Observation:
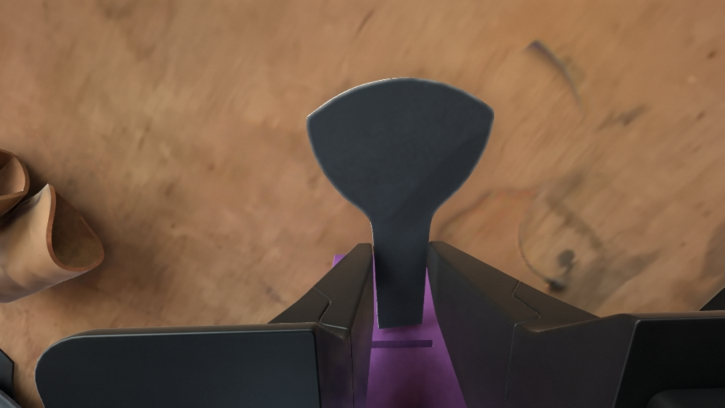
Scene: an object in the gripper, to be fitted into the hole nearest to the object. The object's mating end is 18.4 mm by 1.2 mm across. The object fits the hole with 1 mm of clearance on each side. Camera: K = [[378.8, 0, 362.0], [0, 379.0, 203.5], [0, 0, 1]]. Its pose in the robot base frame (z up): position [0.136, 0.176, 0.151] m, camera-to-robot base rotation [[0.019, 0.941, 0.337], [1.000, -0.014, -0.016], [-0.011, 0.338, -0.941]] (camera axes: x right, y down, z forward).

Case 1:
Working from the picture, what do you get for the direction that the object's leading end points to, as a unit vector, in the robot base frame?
[1.00, 0.01, -0.01]
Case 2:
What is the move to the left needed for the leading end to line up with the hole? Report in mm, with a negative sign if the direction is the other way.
0
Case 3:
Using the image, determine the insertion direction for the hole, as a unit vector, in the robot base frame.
[1.00, 0.01, 0.00]
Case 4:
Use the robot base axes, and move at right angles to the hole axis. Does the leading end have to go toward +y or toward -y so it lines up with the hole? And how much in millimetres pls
-y, 1 mm
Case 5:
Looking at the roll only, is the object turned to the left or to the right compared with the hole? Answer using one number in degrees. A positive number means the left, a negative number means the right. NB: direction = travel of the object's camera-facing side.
-8
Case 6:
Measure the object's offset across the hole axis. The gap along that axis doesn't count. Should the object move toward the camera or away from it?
toward
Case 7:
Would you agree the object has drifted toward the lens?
No
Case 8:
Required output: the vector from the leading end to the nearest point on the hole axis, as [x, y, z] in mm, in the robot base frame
[0.0, -0.9, 6.2]
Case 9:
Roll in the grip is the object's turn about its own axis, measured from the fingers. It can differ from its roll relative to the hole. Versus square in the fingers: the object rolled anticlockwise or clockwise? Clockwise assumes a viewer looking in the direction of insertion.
anticlockwise
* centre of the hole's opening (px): [398, 344]
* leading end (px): [400, 325]
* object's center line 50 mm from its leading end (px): [401, 169]
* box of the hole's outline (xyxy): [364, 339, 434, 348]
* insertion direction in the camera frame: [0.03, 0.94, 0.34]
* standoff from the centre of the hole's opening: 2 mm
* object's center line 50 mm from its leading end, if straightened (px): [400, 169]
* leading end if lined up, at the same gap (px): [398, 339]
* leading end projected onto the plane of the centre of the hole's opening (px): [400, 330]
